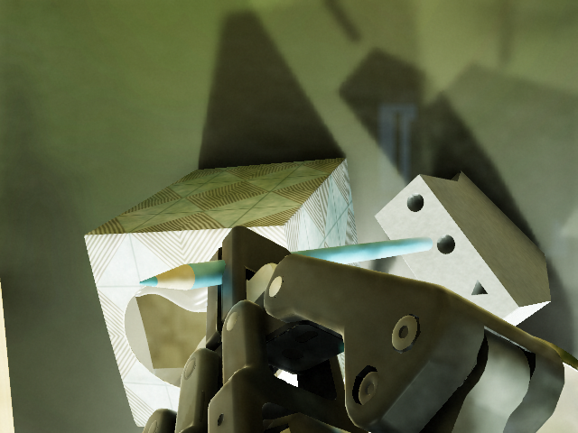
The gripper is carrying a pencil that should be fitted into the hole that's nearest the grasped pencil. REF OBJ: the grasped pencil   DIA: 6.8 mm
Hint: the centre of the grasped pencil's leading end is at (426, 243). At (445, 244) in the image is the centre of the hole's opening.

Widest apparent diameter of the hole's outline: 20 px
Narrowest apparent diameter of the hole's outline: 18 px
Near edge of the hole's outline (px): (455, 244)
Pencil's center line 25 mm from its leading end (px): (403, 246)
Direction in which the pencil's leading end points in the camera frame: [0.58, -0.02, 0.81]
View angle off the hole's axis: 25.2°
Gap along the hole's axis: 15.8 mm
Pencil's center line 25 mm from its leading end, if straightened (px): (400, 242)
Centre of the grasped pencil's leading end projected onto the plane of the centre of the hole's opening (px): (441, 243)
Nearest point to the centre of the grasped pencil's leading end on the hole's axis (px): (431, 244)

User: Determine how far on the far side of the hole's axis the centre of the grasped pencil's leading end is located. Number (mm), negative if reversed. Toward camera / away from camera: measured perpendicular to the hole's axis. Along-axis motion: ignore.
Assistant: 2.2

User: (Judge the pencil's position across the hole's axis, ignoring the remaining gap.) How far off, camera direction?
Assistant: 2.2 mm too far from the camera.

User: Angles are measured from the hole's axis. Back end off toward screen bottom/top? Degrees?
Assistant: Toward screen bottom, 3.6°

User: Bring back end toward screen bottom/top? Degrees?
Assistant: Toward screen top, 3.6°

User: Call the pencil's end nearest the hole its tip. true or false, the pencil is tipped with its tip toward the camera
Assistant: false

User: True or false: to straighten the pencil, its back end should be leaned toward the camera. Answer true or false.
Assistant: false
